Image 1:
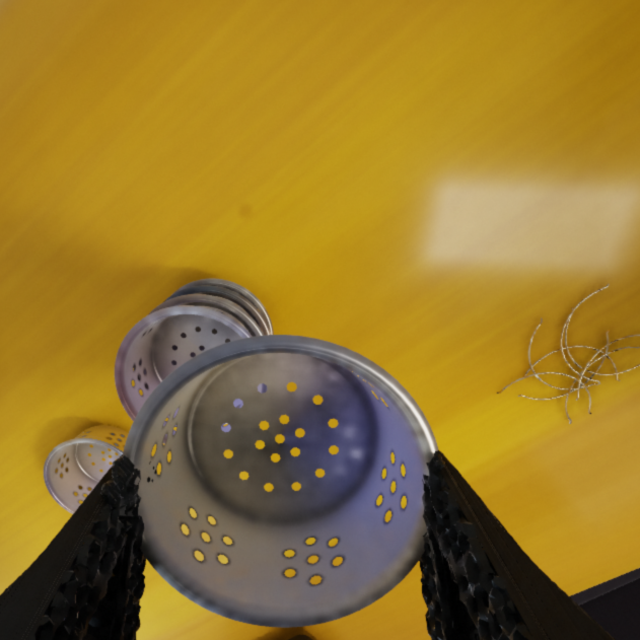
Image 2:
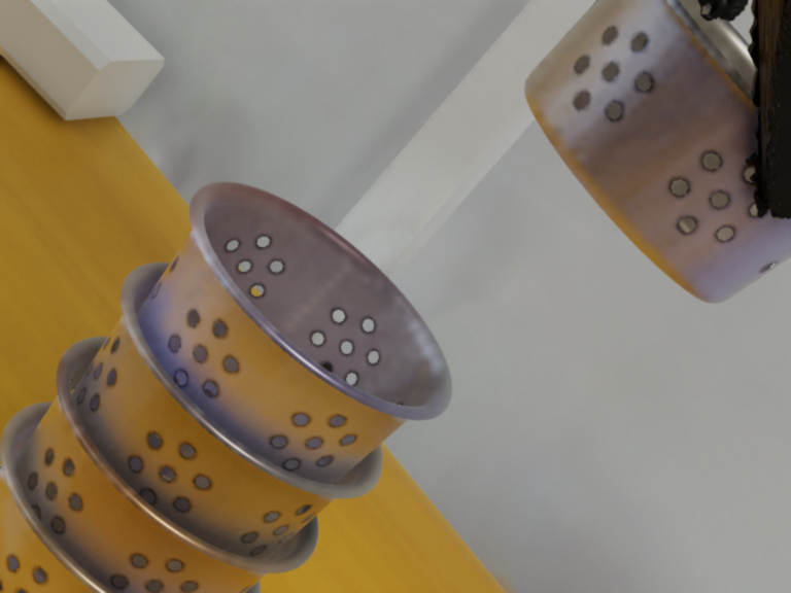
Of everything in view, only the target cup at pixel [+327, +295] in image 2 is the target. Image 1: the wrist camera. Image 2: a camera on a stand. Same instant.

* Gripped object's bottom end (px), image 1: (279, 438)
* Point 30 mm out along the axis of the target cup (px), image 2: (410, 199)
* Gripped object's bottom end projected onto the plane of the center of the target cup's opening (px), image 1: (281, 362)
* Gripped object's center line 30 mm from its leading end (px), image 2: (733, 95)
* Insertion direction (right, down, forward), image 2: [-0.62, 0.70, 0.34]
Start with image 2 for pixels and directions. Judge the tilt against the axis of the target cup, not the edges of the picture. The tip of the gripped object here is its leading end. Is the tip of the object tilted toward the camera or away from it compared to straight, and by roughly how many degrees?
Toward the camera, 4°
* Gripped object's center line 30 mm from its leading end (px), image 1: (278, 484)
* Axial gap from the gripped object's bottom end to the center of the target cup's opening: 69.3 mm
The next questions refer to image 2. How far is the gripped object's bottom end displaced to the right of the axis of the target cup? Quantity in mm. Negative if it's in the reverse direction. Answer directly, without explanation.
32.0
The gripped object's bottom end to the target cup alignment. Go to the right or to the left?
Left
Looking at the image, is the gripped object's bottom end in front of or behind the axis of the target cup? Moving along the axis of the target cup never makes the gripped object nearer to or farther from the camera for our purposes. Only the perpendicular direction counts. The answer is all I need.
In front
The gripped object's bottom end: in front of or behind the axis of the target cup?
In front
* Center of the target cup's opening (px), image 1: (191, 383)
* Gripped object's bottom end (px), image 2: (619, 194)
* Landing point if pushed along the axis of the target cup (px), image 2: (403, 430)
